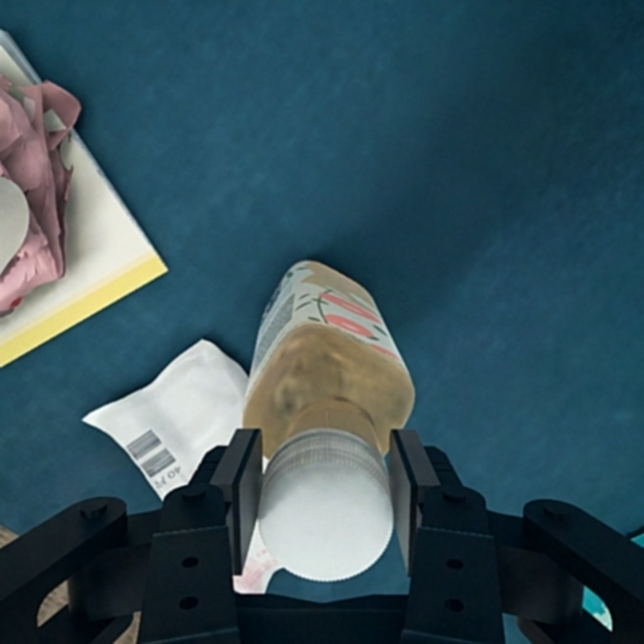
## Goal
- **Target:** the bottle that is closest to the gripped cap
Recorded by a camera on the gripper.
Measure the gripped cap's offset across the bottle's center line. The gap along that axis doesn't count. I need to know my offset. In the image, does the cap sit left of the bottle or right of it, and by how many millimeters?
Left of it, 3.4 mm

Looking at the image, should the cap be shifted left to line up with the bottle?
No

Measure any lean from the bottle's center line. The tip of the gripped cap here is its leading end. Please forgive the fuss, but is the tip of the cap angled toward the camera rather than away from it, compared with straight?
No

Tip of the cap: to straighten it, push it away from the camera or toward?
Toward

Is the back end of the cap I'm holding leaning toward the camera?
Yes.

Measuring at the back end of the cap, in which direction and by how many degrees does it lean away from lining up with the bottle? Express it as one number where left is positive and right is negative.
+3°

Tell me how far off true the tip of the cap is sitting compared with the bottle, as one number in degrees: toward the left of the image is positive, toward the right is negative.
-3°

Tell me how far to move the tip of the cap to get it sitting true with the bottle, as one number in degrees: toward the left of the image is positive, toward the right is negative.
3°

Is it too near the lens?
Yes

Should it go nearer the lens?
No
